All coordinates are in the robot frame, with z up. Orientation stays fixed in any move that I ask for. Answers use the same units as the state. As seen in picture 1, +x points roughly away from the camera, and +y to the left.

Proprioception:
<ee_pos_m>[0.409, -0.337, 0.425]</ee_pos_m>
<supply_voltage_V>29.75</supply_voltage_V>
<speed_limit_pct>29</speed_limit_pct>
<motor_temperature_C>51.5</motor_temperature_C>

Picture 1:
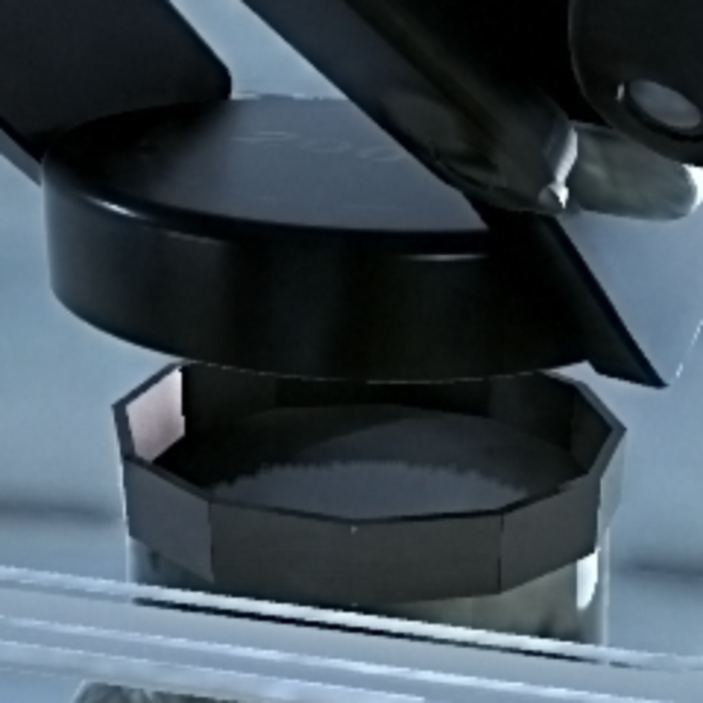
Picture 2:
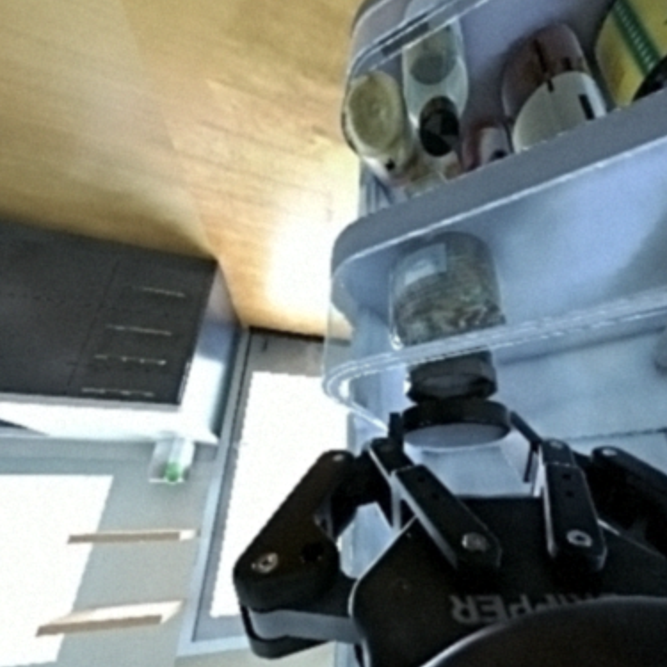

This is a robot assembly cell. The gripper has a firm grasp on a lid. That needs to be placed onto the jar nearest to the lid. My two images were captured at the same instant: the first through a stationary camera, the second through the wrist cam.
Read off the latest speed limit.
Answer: 29%
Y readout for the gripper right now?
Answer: -0.337 m
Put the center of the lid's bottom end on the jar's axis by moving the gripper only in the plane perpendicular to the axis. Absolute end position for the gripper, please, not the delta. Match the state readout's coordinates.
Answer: [0.411, -0.337, 0.425]
